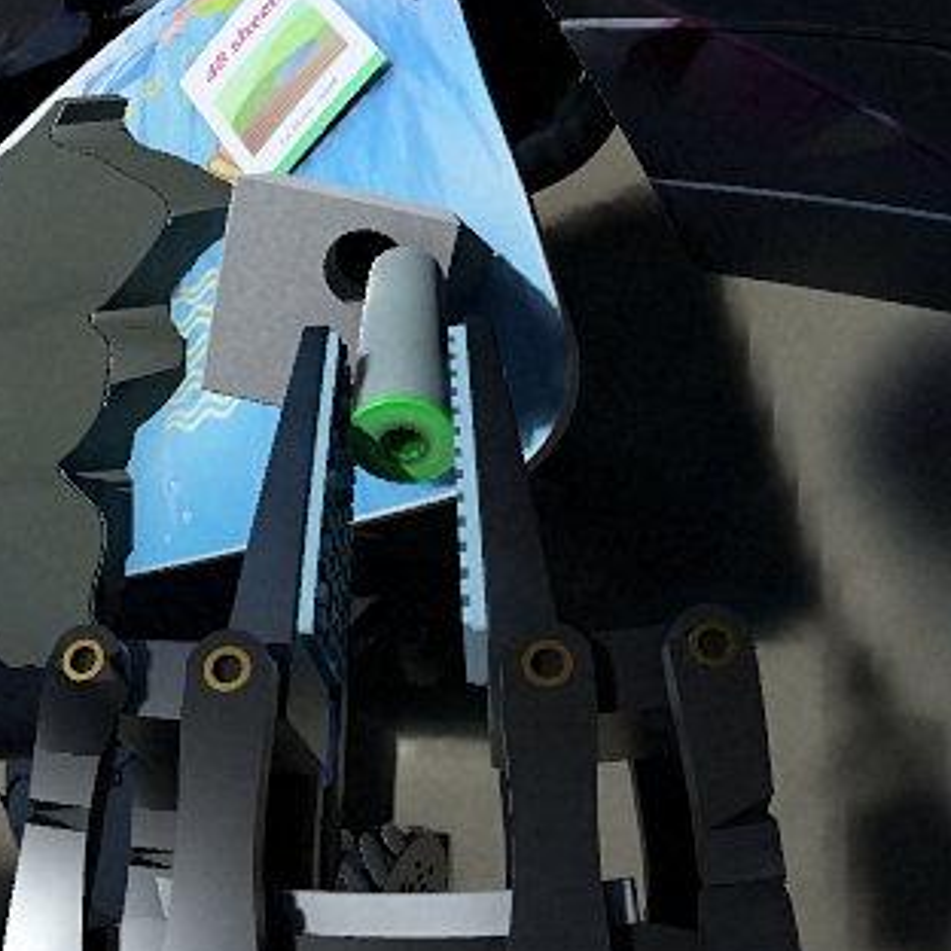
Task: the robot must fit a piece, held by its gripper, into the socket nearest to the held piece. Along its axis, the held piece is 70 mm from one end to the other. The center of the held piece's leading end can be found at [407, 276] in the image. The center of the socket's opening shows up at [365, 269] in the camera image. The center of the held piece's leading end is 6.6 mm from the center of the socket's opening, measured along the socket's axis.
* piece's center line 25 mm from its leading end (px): [404, 324]

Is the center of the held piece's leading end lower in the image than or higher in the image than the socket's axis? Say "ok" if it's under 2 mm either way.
ok

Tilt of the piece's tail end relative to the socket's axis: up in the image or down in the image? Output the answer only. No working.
down

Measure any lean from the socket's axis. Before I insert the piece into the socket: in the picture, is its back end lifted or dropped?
Dropped
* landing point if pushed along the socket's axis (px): [407, 272]

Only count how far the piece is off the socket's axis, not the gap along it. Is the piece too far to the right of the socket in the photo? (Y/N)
Y

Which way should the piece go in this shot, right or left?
It should go left.
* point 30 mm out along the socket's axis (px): [357, 289]
